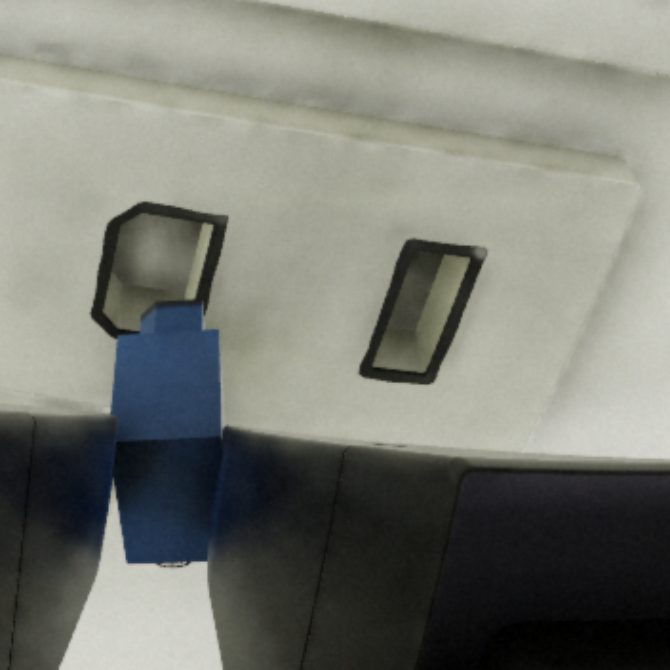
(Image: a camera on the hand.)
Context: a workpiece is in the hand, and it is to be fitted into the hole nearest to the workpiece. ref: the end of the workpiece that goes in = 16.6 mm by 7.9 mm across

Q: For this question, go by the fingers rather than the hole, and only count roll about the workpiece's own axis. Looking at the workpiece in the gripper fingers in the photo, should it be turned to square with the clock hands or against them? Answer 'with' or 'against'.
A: with

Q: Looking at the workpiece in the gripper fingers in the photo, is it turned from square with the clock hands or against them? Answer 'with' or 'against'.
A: against

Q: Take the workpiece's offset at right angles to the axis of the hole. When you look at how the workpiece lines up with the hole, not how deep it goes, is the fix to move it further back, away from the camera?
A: No

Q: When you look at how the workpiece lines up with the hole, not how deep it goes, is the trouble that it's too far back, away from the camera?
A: Yes

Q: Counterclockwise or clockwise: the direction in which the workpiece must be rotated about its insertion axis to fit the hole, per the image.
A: clockwise

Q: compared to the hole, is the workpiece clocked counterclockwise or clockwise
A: counterclockwise

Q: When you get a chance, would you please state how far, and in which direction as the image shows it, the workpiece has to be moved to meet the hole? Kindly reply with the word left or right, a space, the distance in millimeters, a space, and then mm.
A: left 3.1 mm

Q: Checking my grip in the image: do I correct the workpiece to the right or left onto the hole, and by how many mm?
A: Left, 3.1 mm

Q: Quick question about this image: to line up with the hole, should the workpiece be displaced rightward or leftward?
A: It should be displaced leftward.
